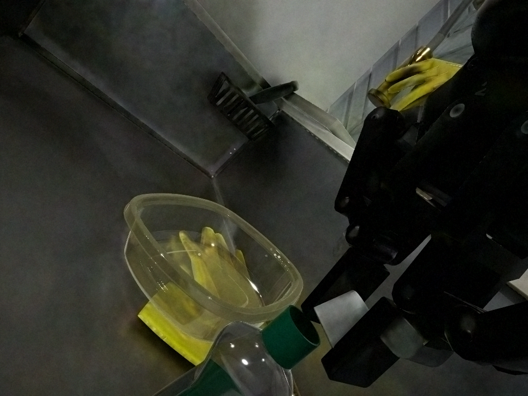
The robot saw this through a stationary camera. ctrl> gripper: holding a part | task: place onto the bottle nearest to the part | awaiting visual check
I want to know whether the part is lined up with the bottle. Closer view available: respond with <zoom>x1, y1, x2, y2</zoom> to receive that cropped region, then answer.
<zoom>240, 226, 410, 396</zoom>
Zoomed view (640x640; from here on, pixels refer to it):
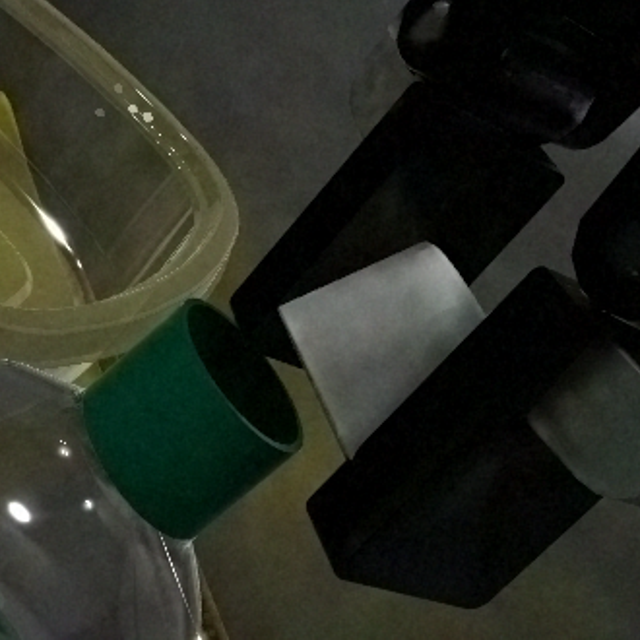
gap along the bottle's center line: 6.5 mm
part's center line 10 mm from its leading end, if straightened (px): (393, 353)
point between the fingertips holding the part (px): (351, 452)
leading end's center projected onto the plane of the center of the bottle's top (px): (281, 447)
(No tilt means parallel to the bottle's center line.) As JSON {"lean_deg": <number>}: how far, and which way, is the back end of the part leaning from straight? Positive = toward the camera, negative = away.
{"lean_deg": -18}
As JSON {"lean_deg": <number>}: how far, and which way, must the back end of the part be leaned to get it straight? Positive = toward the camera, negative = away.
{"lean_deg": 18}
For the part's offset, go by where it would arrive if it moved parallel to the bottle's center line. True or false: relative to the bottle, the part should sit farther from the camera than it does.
True
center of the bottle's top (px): (242, 371)
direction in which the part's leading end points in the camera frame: [-0.91, 0.41, -0.02]
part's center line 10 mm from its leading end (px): (408, 372)
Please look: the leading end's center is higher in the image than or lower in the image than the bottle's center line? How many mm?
lower, 8.5 mm
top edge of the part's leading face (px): (277, 307)
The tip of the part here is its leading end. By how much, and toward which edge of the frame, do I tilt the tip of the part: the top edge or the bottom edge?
14° toward the bottom edge
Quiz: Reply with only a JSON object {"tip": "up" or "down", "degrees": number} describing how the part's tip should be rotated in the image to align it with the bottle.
{"tip": "down", "degrees": 14}
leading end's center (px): (324, 410)
